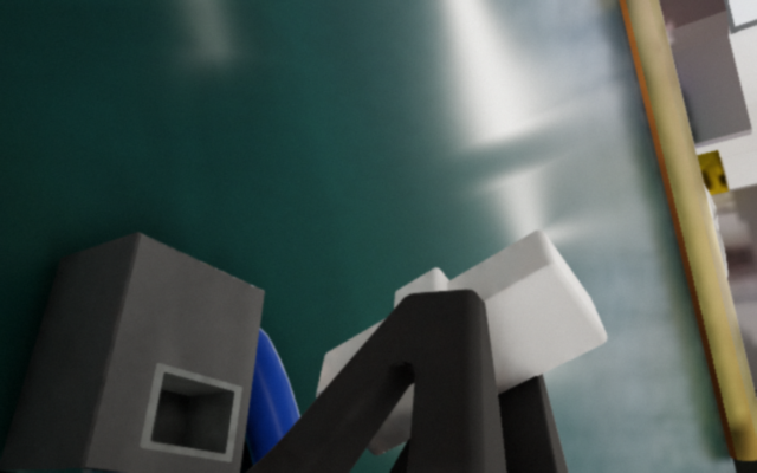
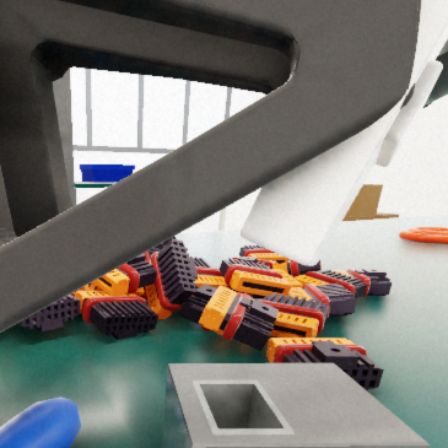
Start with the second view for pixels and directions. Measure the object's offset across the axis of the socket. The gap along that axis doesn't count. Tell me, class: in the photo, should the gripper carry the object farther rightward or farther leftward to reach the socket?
It should carry it farther leftward.

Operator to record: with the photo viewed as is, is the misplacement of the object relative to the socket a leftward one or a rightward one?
Rightward

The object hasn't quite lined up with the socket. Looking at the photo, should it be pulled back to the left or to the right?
It should be pulled back to the left.

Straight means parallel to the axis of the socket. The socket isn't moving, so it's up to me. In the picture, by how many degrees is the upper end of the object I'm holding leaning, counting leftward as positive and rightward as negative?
-20°

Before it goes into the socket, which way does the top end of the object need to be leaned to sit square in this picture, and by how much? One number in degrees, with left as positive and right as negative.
20°

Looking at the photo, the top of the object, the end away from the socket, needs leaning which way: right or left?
left

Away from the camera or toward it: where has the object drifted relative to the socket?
Toward it

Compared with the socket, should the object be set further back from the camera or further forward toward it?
Further back

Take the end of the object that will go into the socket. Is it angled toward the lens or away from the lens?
Toward the lens

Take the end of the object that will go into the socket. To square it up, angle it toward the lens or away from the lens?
Away from the lens
